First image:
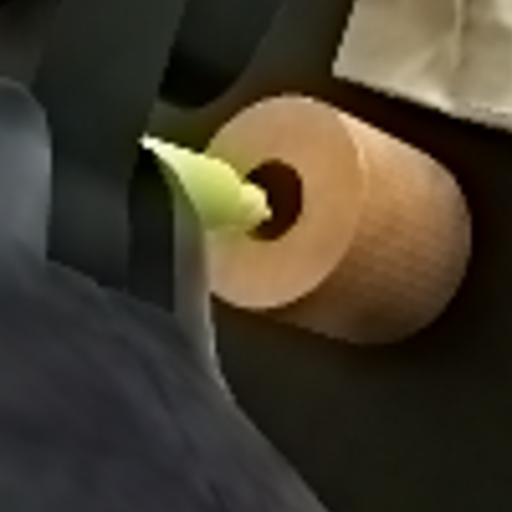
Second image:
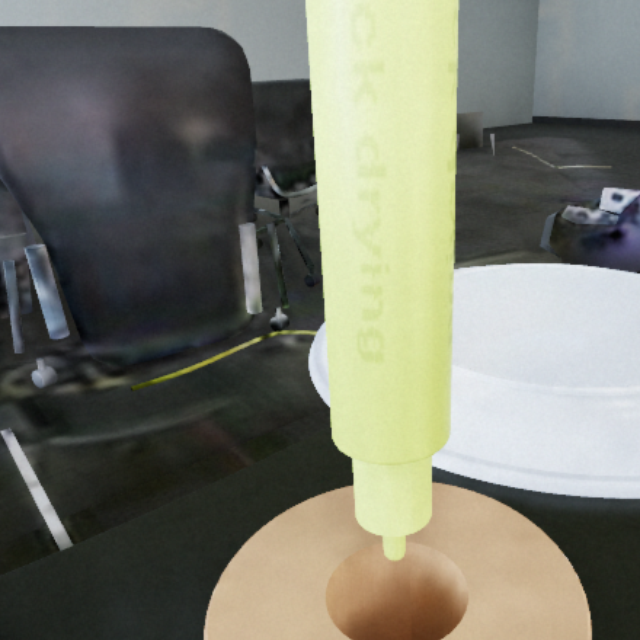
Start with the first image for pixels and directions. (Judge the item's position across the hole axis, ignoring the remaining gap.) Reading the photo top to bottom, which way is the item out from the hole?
Toward the bottom
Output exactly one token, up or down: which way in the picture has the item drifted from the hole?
down
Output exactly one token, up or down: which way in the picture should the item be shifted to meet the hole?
up
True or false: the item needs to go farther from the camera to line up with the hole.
True
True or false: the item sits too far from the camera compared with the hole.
False
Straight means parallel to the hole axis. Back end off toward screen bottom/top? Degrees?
Toward screen bottom, 2°
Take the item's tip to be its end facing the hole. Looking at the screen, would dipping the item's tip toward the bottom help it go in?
Yes
